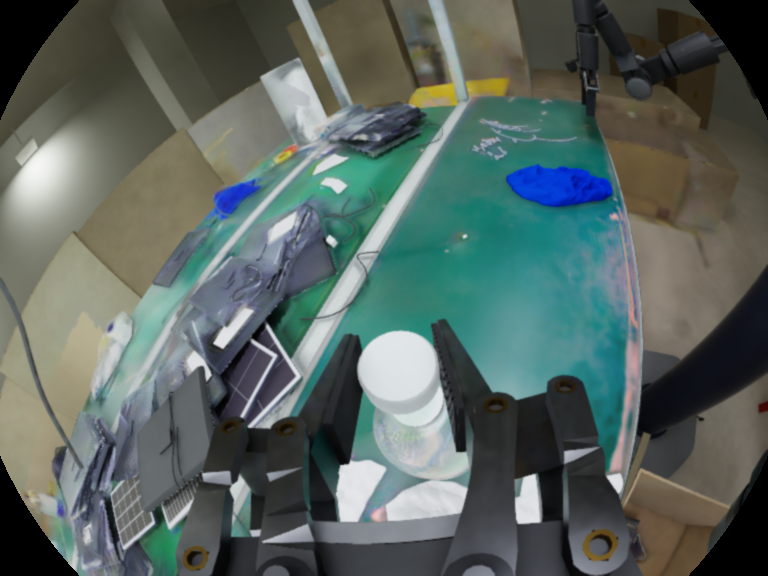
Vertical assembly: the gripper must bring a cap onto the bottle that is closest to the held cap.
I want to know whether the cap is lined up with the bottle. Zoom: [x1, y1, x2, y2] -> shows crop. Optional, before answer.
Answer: [360, 330, 480, 450]
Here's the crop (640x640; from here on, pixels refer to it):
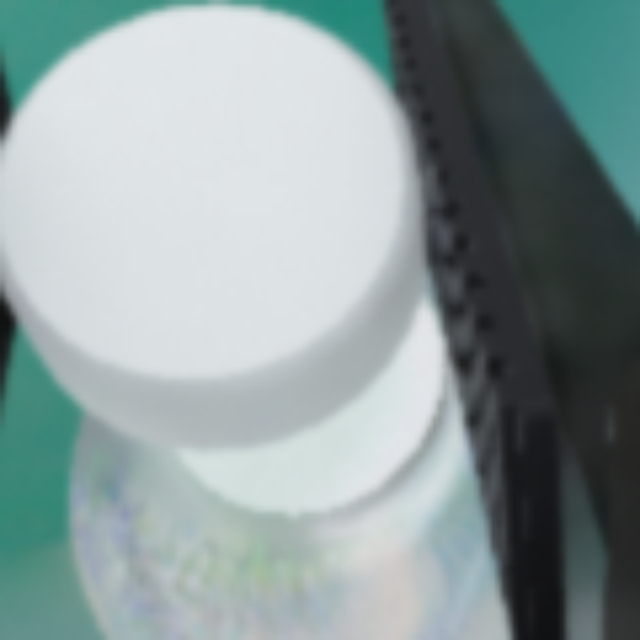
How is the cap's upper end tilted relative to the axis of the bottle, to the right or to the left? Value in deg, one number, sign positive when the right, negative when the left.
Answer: +8.1
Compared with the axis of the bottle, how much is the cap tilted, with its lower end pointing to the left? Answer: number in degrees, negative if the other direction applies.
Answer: +8.1
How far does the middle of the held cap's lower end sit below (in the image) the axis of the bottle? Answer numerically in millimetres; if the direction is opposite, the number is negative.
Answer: -3.0
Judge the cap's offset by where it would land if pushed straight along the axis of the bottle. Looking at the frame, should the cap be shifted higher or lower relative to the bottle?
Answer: Lower
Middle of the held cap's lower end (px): (222, 260)
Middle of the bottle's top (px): (298, 373)
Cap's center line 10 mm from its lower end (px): (208, 217)
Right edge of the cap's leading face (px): (426, 243)
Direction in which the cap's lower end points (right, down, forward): [0.17, 0.62, 0.76]
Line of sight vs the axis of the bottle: 19.6°
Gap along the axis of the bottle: 28.0 mm
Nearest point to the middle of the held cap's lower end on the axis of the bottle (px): (229, 291)
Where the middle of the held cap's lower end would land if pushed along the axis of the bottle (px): (291, 346)
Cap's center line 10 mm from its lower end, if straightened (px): (191, 220)
